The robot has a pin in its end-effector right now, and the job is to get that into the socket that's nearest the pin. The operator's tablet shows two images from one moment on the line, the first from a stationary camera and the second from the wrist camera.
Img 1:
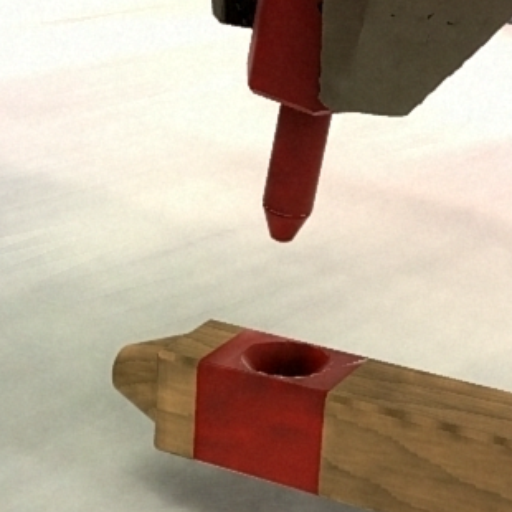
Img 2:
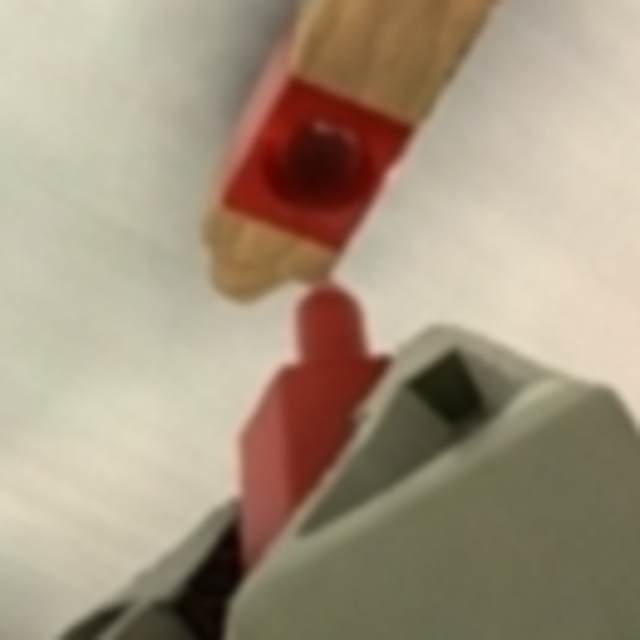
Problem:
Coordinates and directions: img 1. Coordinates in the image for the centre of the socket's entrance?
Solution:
[285, 358]
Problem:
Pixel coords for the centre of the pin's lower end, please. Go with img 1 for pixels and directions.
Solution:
[281, 238]
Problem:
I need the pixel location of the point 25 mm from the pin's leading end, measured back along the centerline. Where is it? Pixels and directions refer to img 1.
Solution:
[314, 68]
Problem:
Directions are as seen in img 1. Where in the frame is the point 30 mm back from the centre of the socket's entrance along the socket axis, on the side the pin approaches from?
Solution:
[299, 156]
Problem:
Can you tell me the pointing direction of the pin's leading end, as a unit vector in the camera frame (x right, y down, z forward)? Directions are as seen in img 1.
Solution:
[-0.17, 0.86, 0.48]
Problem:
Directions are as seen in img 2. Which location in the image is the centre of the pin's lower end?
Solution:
[325, 290]
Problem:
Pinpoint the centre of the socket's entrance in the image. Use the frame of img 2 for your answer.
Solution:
[317, 168]
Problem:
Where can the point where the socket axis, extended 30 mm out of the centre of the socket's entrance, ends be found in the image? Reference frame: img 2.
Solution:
[296, 352]
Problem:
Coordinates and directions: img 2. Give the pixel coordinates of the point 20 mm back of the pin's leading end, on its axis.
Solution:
[340, 413]
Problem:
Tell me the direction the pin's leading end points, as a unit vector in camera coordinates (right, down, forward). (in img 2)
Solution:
[-0.11, -0.56, 0.82]
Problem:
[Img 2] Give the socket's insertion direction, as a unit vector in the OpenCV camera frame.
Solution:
[0.03, -0.66, 0.75]
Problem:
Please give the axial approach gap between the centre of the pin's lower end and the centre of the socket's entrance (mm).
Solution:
18.8 mm
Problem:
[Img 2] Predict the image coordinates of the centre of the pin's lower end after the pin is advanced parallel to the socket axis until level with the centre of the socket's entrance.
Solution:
[335, 181]
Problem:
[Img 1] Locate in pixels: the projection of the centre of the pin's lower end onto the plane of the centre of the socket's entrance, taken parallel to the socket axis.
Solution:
[273, 363]
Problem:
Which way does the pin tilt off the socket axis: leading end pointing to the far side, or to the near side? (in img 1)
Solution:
far side
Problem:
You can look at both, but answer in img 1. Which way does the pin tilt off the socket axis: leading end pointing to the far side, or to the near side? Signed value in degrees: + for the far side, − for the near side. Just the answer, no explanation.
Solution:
8
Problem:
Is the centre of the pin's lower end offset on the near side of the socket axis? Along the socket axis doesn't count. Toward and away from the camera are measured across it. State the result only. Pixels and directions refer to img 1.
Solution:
yes
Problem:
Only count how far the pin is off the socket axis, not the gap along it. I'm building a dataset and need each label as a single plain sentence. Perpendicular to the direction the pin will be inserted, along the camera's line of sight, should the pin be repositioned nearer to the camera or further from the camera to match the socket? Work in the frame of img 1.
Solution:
It should be repositioned further from the camera.
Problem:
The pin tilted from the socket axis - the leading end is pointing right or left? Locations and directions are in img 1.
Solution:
left
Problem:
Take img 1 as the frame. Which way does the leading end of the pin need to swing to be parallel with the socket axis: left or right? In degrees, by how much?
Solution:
right, 7°
